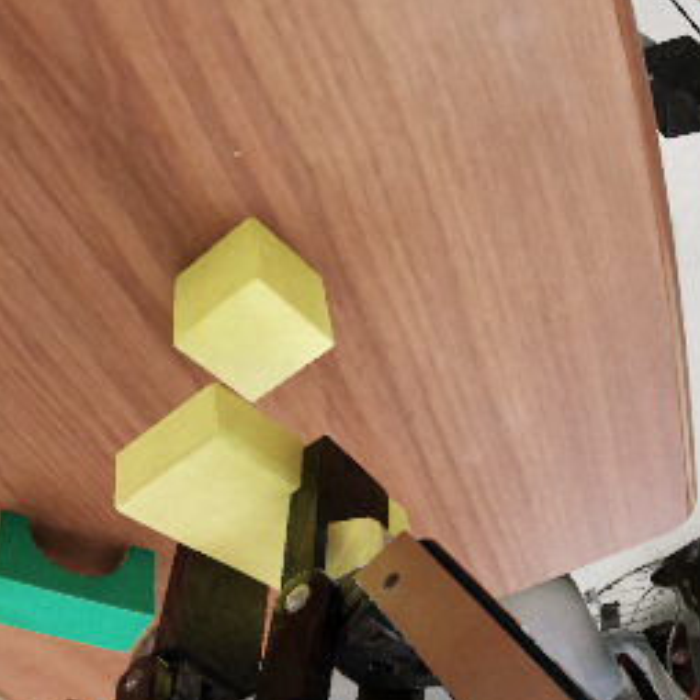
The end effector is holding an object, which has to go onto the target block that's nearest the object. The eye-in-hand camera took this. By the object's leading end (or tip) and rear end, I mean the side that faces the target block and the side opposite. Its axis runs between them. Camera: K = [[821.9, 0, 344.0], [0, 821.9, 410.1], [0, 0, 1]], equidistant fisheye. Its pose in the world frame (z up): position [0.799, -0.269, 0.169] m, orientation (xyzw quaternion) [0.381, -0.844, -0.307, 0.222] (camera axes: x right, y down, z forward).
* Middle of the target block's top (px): (254,345)
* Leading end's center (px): (268,482)
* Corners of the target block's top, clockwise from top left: (170,345), (258,276), (337,346), (251,407)
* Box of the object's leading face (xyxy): [113, 377, 405, 559]
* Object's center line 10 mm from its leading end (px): (272,520)
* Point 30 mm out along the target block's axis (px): (262,432)
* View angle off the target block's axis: 39°
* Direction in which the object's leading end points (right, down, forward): [-0.14, -0.74, 0.66]
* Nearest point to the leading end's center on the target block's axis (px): (267,474)
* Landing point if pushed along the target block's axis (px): (256,353)
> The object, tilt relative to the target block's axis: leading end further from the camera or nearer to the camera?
Nearer
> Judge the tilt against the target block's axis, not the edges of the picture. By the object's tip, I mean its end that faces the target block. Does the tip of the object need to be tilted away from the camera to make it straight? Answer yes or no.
yes
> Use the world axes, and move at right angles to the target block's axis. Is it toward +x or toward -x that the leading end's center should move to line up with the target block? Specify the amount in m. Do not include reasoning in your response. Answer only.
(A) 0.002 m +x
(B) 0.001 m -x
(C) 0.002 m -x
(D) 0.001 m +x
A
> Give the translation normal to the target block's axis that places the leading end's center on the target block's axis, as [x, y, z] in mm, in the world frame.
[2.1, -1.4, 0.0]
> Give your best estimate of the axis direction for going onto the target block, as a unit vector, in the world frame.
[0.00, 0.00, -1.00]
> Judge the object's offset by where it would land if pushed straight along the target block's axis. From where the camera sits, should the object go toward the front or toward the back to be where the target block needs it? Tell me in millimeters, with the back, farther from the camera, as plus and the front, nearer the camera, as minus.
-2 mm
